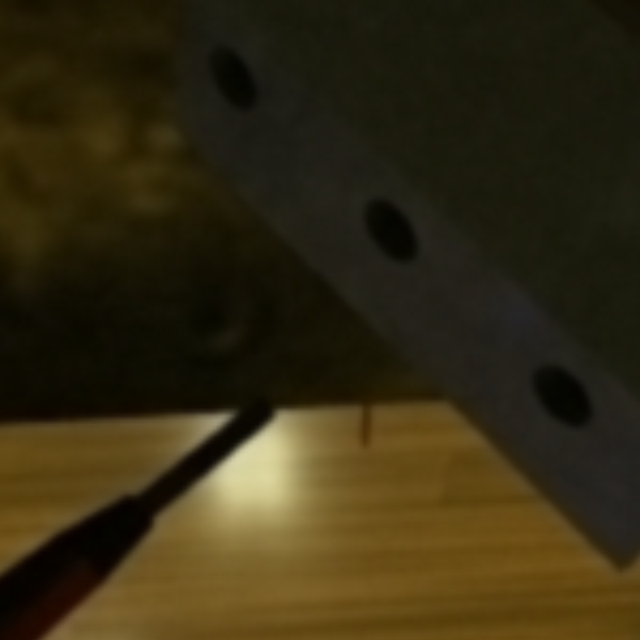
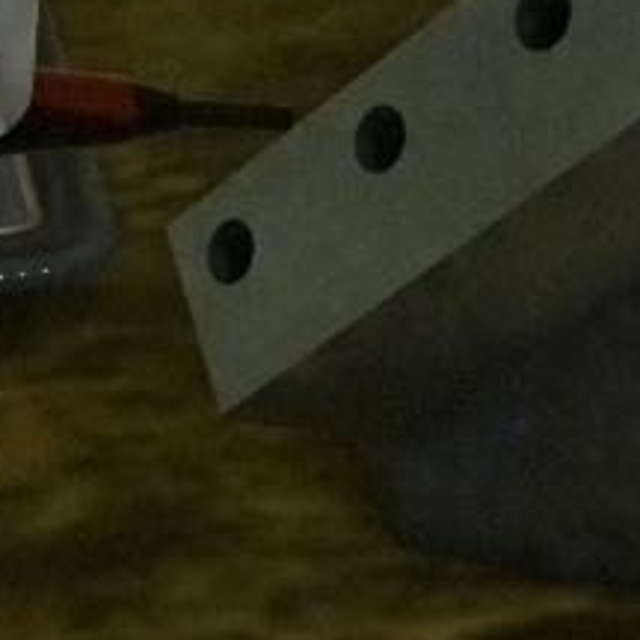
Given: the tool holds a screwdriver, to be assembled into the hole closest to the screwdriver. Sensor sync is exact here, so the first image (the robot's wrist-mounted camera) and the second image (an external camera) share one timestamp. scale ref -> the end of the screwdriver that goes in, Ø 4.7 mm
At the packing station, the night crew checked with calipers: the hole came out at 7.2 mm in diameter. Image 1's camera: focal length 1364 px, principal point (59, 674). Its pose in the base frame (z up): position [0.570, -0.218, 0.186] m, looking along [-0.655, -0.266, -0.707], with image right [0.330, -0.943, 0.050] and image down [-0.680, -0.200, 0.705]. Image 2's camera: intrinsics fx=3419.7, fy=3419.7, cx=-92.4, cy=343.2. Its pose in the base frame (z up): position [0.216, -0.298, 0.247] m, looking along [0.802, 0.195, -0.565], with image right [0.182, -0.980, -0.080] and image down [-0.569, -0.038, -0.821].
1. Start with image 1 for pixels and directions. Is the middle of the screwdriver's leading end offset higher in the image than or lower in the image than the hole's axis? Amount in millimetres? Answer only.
Lower, 6.3 mm

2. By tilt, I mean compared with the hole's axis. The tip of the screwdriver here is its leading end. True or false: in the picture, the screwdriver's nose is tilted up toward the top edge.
True

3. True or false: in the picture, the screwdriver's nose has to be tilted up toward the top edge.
False

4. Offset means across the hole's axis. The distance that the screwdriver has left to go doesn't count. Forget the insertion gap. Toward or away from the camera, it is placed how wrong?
Too far away from the camera

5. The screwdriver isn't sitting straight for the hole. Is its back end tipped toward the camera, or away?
Away
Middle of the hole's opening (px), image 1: (390, 231)
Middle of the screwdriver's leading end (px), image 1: (266, 406)
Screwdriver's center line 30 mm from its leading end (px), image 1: (36, 598)
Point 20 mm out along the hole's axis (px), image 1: (240, 346)
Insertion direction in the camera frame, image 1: [0.77, -0.62, 0.16]
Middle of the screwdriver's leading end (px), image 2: (284, 118)
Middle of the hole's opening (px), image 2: (379, 139)
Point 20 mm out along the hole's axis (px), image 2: (241, 108)
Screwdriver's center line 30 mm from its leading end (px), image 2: (66, 103)
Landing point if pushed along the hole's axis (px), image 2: (426, 150)
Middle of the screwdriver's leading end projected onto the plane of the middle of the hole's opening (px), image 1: (416, 290)

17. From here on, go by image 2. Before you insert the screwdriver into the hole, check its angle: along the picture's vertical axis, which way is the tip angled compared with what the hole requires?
Up
